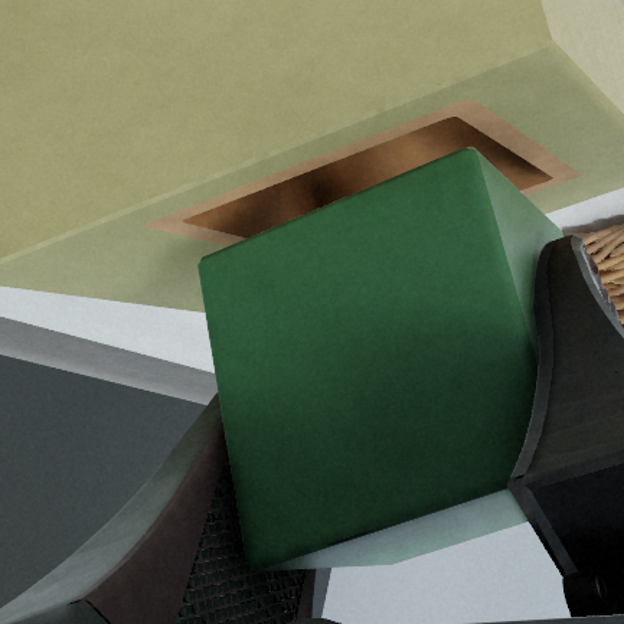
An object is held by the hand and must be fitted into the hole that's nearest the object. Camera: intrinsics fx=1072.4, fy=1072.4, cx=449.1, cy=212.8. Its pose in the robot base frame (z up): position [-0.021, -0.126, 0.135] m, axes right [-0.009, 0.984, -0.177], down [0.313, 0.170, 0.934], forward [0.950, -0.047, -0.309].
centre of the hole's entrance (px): (381, 198)
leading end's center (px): (392, 241)
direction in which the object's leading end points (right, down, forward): [-0.26, -0.89, 0.38]
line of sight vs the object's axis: 68°
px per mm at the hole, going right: 5.6
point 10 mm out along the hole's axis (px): (393, 251)
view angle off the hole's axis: 73°
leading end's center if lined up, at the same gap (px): (392, 244)
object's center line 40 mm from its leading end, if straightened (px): (446, 469)
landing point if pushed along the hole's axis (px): (381, 194)
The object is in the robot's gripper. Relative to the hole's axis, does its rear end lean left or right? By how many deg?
right, 1°
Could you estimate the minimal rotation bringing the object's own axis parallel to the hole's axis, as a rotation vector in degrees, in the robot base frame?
[1, 6, -3]
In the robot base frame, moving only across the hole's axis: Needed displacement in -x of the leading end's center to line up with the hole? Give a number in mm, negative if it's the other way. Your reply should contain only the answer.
-2.3
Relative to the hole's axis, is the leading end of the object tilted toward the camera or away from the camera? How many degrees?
away, 7°
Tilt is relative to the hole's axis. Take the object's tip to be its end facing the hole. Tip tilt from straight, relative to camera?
7° away from the camera.
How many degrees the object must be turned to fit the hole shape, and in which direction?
3° counterclockwise
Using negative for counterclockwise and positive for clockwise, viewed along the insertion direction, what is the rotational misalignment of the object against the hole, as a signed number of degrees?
+3°
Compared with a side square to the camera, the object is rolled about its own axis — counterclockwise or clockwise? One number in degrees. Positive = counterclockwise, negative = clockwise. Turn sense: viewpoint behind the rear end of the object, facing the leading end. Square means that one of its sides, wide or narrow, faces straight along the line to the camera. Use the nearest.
19
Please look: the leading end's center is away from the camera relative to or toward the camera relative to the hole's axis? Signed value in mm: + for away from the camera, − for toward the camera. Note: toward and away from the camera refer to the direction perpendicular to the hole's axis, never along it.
-2.3
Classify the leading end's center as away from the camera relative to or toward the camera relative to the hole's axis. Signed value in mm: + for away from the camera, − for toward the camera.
-2.3
